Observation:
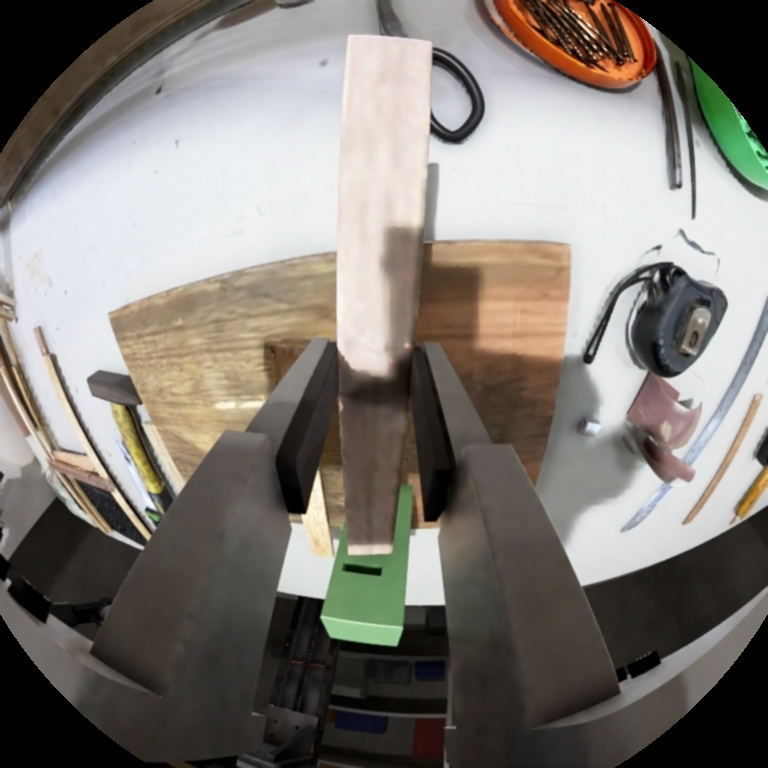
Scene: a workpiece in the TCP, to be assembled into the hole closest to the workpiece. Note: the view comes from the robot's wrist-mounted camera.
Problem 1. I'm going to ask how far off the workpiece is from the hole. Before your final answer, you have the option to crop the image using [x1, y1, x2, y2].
[280, 420, 440, 580]
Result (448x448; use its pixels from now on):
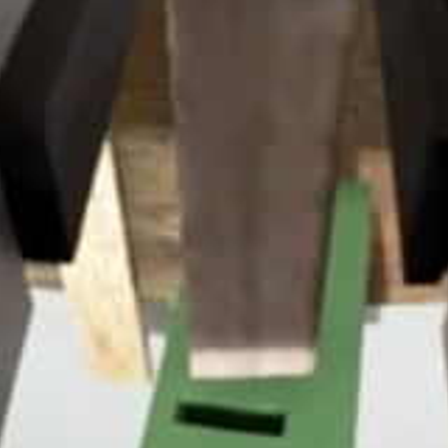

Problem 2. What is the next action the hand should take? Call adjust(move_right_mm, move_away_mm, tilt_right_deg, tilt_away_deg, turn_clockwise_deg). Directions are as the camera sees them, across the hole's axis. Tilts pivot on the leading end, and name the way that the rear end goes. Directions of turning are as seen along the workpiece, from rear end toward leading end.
adjust(-4.0, 2.2, -1, -1, 11)
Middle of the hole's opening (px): [230, 416]
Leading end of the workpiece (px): [252, 362]
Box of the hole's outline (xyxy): [172, 394, 287, 437]
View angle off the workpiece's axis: 30°
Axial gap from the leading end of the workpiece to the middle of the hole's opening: 24.4 mm
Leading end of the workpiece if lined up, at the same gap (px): [227, 352]
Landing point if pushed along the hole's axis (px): [252, 426]
